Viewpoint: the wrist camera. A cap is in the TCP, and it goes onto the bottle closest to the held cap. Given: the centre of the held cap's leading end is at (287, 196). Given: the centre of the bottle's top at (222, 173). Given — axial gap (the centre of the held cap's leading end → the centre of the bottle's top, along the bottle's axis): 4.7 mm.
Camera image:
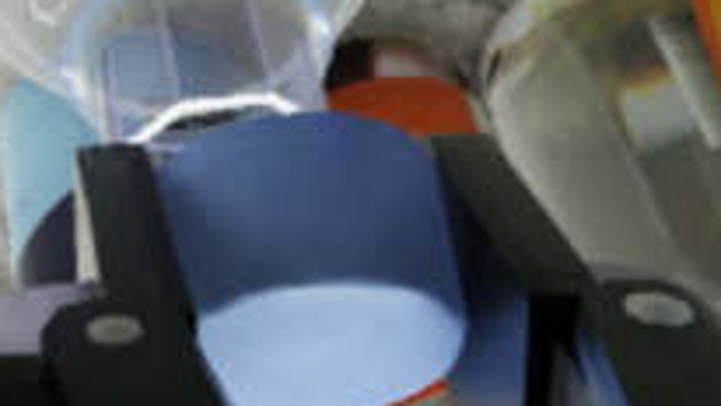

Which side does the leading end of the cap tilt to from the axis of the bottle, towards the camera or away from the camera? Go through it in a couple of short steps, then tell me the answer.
Leading end at (287, 196)
10 mm back along its center line: (300, 281)
If it were straight, that would be at (306, 274)
The difference has a component of 6.9 px away from the camera
At about 6.06 px/mm, that's 6.9 / 6.06 = 1.1 mm
Its back end leans asin(1.1 / 10) = 6° that way, so its leading end points towards the camera
Answer: towards
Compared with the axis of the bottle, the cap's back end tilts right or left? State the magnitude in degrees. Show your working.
Leading end at (287, 196)
10 mm back along its center line: (300, 281)
If it were straight, that would be at (306, 274)
The difference has a component of 7.6 px left
At about 10.3 px/mm, that's 7.6 / 10.3 = 0.7 mm
Its back end leans asin(0.7 / 10) = 4° that way, so its leading end points right
Answer: 4° left
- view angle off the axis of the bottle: 50°
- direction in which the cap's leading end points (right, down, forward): [-0.03, -0.79, 0.61]
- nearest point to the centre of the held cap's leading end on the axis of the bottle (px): (229, 208)
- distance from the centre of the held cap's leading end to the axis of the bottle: 5.9 mm
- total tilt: 8°
